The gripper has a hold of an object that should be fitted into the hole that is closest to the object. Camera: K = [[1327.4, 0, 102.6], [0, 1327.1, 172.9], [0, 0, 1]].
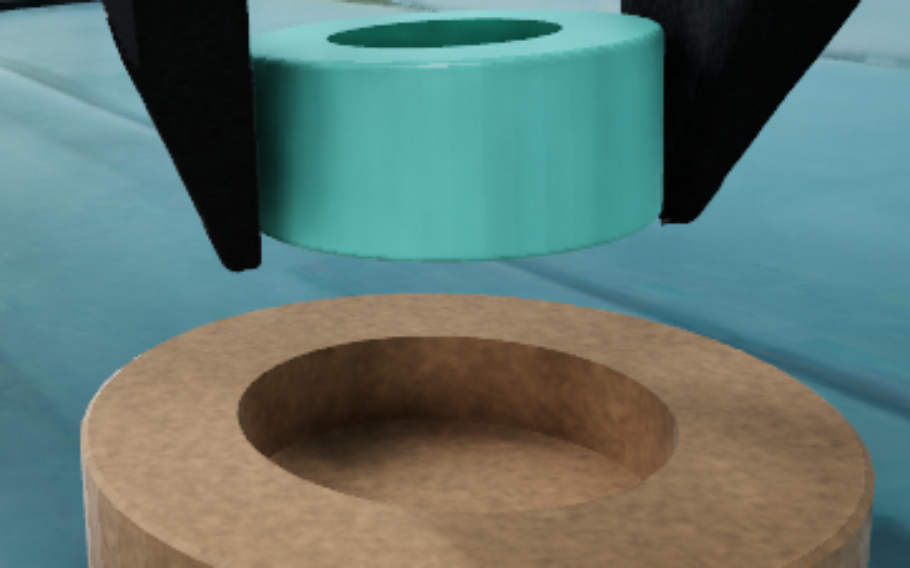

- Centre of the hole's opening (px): (449, 410)
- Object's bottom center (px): (446, 207)
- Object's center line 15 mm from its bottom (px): (442, 70)
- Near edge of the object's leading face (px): (445, 265)
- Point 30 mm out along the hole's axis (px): (449, 144)
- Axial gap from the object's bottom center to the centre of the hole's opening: 22.5 mm
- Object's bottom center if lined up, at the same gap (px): (449, 213)
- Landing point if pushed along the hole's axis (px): (445, 402)
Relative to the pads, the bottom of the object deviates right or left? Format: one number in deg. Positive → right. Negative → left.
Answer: 0
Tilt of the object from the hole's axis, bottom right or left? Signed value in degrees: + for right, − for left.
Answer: +1
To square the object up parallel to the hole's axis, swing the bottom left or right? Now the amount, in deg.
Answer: Left, 1°
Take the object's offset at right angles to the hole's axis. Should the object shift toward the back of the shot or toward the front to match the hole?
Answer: Toward the front
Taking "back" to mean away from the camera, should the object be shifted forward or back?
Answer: forward
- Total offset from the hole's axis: 2.3 mm
